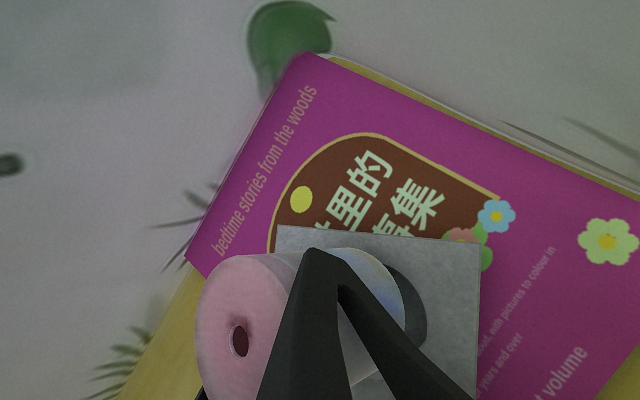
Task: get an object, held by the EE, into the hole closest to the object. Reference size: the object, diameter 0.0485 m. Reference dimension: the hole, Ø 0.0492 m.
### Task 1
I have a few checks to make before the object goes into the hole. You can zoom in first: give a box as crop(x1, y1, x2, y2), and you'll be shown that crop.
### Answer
crop(200, 120, 480, 400)
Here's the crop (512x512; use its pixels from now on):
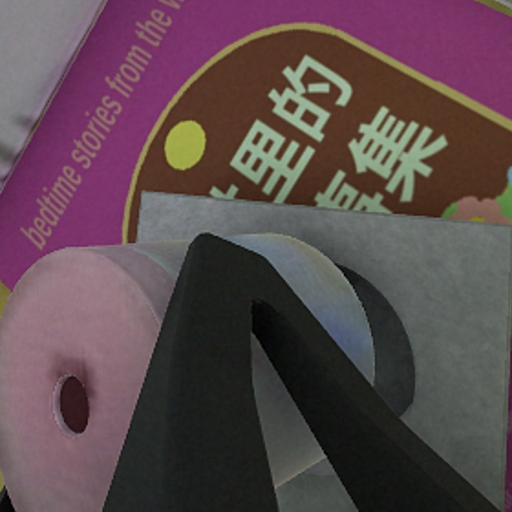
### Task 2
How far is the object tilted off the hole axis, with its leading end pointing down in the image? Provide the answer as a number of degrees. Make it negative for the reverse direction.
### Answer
-2
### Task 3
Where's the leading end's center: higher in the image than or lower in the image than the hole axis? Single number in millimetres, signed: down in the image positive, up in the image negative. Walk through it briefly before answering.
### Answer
Leading end at (275, 342), hole at (306, 362)
Gap along the axis ≈ 11.7 mm
Pushed straight in, it lands at (290, 334)
Its miss has a component of 26.8 px up in the image
Scale that way ≈ 4.33 px/mm
Offset = 26.8 / 4.33 = 6.2 mm
Final answer: -6.2
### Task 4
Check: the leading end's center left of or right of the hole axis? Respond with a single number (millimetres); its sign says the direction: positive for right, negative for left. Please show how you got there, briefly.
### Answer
Leading end at (275, 342), hole at (306, 362)
Gap along the axis ≈ 11.7 mm
Pushed straight in, it lands at (290, 334)
Its miss has a component of 16.2 px left
Scale that way ≈ 4.04 px/mm
Offset = 16.2 / 4.04 = 4.0 mm
Final answer: -4.0
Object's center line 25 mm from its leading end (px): (202, 364)
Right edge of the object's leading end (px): (377, 357)
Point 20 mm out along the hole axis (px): (281, 381)
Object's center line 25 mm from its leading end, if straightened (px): (233, 364)
